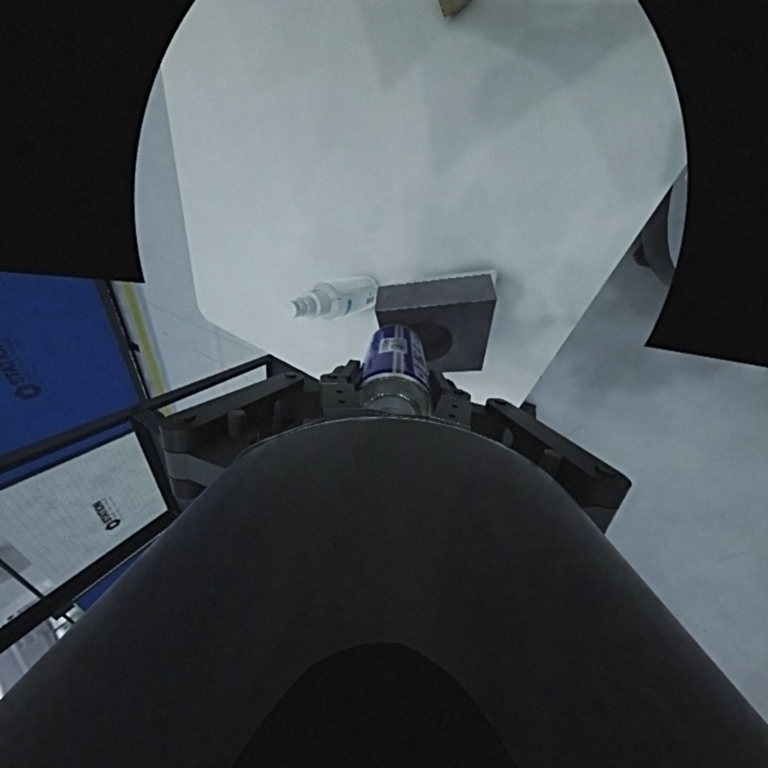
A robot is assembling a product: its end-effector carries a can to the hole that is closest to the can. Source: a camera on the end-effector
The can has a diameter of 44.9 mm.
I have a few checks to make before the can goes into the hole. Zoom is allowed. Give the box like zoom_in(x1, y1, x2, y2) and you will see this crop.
zoom_in(290, 310, 530, 550)
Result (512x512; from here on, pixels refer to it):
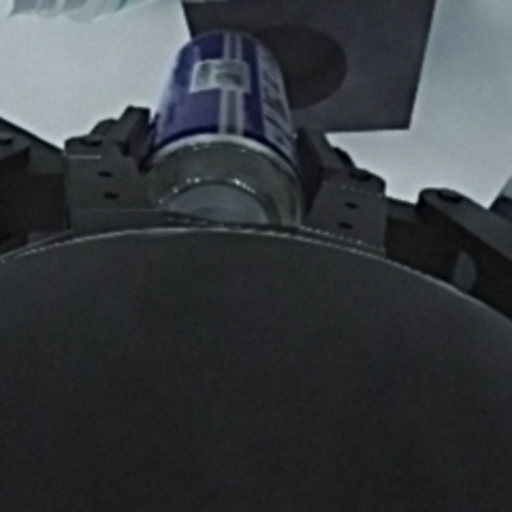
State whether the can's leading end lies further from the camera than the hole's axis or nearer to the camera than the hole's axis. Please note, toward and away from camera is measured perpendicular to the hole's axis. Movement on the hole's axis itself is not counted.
nearer
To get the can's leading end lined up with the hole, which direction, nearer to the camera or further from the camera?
further
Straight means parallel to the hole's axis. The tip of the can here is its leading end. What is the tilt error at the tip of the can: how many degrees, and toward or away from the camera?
26.8° away from the camera
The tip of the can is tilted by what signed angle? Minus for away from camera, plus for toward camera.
-26.8°
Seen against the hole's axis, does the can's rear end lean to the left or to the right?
right
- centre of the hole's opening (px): (284, 71)
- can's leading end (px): (223, 85)
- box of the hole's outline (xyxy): [224, 25, 347, 110]
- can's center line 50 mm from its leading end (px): (220, 145)
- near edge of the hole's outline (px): (289, 25)
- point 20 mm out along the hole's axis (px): (285, 109)
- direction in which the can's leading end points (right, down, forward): [0.06, -0.48, 0.87]
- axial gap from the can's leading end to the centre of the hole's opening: 13.0 mm
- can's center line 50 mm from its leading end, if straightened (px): (216, 196)
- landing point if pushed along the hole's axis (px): (225, 61)
